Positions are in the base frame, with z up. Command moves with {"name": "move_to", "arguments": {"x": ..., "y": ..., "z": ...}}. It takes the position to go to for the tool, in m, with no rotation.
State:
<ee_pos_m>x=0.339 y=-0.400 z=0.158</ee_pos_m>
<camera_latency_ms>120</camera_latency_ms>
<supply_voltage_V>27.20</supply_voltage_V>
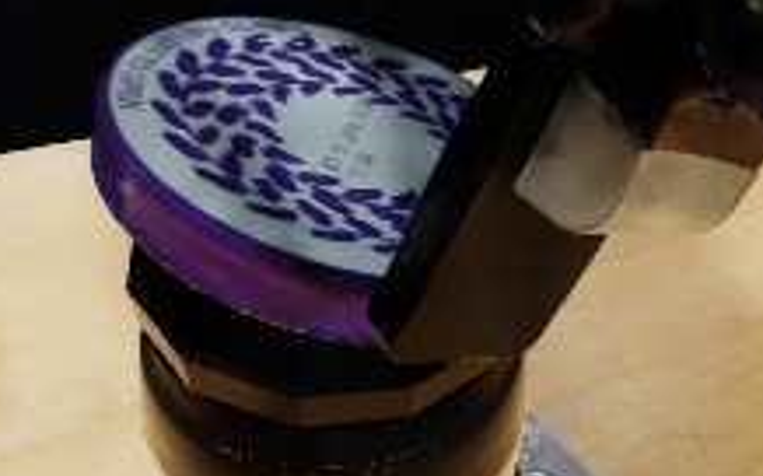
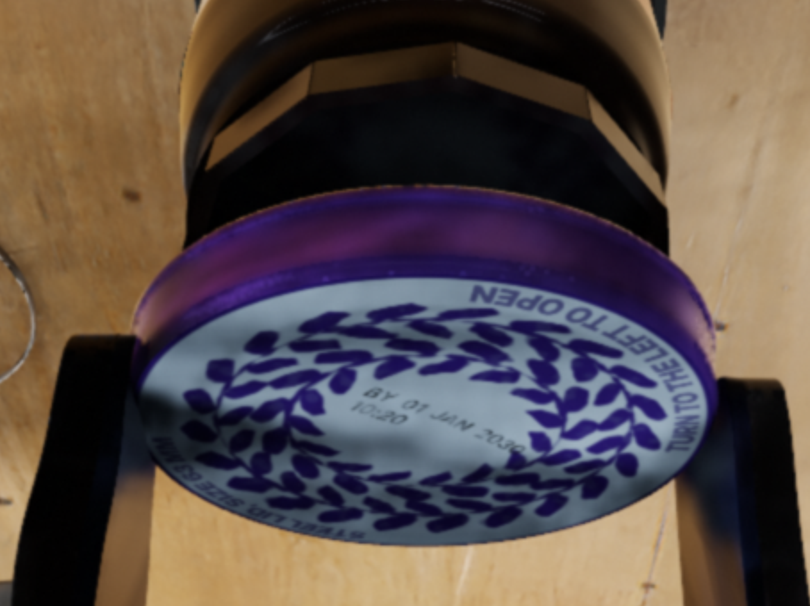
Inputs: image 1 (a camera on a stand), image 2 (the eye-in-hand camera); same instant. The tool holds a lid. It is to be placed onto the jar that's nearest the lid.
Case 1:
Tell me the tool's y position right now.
-0.400 m

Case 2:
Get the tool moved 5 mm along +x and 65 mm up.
{"name": "move_to", "arguments": {"x": 0.344, "y": -0.400, "z": 0.223}}

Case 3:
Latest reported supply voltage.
27.20 V
